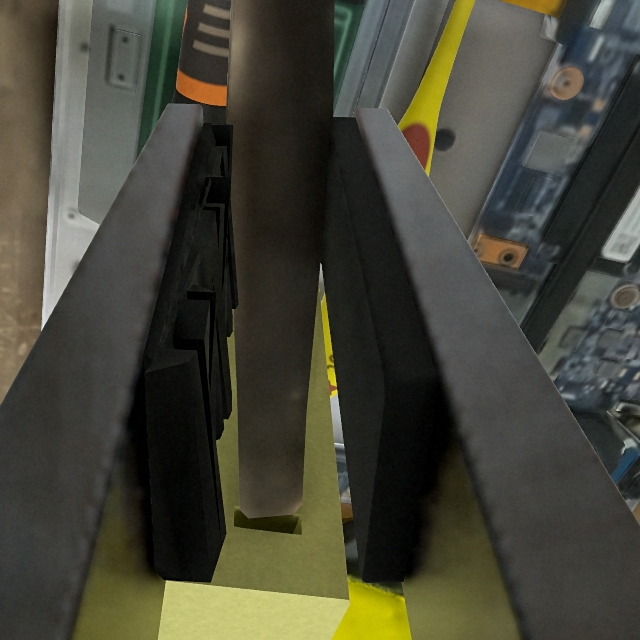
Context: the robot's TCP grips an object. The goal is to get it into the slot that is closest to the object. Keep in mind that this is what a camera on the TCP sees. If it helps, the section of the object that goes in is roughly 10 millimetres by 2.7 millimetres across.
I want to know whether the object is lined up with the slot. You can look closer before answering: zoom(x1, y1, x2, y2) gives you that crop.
zoom(130, 320, 410, 600)
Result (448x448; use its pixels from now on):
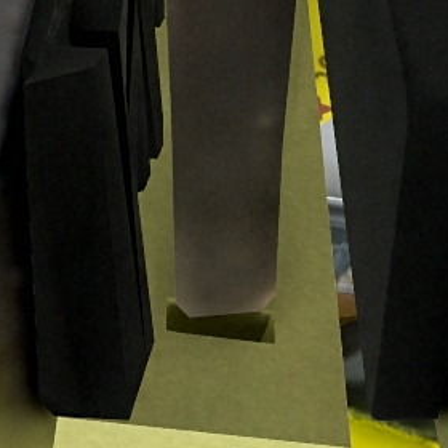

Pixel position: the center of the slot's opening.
[221, 320]

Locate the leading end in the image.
[224, 306]

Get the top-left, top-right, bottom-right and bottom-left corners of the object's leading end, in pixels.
[178, 301], [267, 294], [270, 311], [179, 318]

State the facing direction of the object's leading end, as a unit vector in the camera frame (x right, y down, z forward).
[-0.06, 0.82, 0.56]

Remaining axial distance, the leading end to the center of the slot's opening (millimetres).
4.4 mm

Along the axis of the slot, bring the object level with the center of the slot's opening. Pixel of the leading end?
[214, 332]

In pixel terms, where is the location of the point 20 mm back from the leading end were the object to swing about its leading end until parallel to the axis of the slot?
[274, 169]

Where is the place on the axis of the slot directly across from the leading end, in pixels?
[230, 294]

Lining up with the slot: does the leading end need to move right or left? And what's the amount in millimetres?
0.2 mm right

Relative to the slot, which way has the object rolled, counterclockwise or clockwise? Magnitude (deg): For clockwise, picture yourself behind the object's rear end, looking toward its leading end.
5° counterclockwise

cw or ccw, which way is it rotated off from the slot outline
ccw

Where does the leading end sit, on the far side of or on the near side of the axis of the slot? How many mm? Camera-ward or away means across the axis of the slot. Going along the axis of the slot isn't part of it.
1.7 mm to the near side

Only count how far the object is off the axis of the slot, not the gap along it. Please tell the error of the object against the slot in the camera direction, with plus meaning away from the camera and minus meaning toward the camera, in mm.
-1.7 mm

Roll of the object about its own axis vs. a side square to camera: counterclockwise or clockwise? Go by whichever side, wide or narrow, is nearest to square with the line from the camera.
counterclockwise

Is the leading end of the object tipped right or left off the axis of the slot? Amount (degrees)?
12° right

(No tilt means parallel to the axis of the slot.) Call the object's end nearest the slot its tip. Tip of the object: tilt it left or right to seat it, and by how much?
Left by 12°
